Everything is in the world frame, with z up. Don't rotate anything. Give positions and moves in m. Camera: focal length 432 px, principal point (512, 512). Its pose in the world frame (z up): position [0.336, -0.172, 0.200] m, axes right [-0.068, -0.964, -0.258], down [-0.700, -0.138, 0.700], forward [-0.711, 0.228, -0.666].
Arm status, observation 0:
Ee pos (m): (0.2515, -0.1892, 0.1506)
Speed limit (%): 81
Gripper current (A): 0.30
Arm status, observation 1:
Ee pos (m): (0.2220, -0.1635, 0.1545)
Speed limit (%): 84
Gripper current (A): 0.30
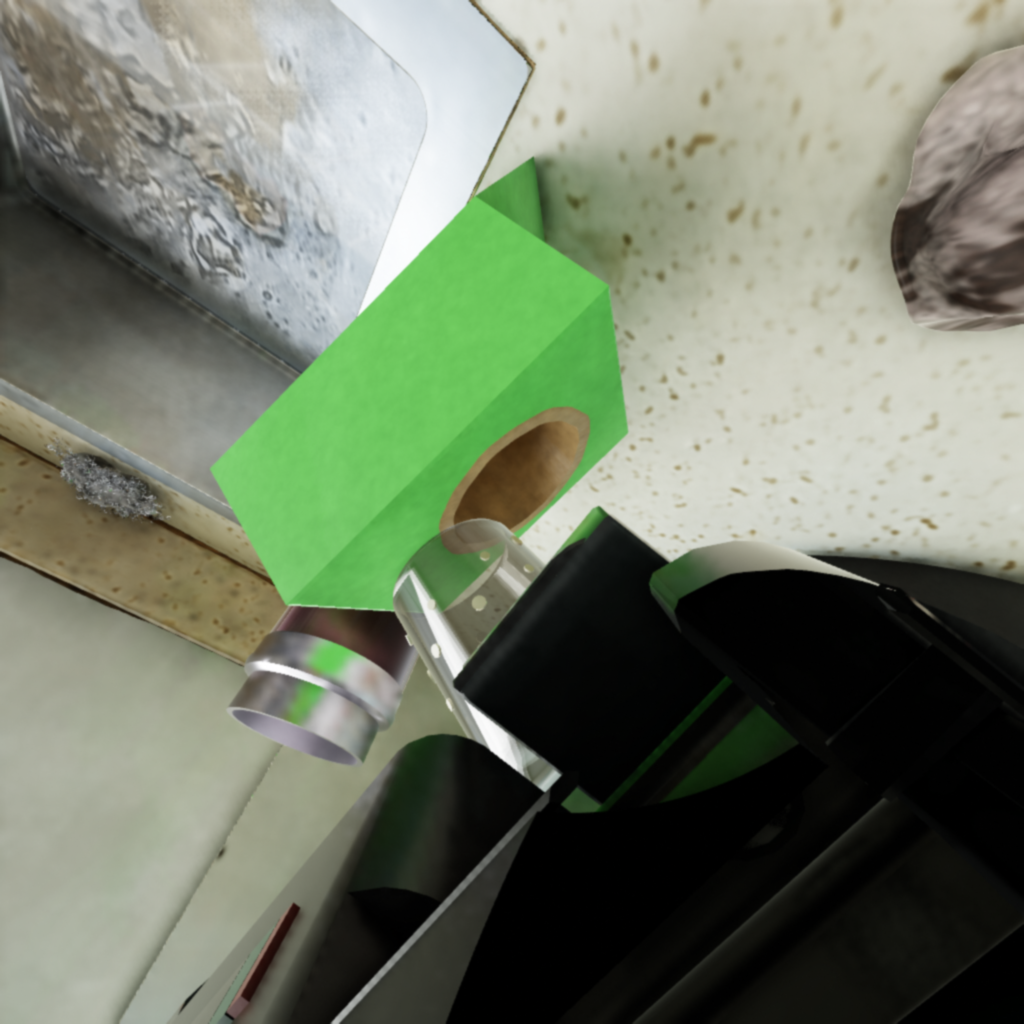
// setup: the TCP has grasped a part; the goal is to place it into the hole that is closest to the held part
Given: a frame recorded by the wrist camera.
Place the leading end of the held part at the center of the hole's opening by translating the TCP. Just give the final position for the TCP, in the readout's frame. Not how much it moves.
(0.2399, -0.1804, 0.1314)
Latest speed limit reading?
84%
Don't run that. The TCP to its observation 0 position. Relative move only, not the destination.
(0.0295, -0.0257, -0.0039)
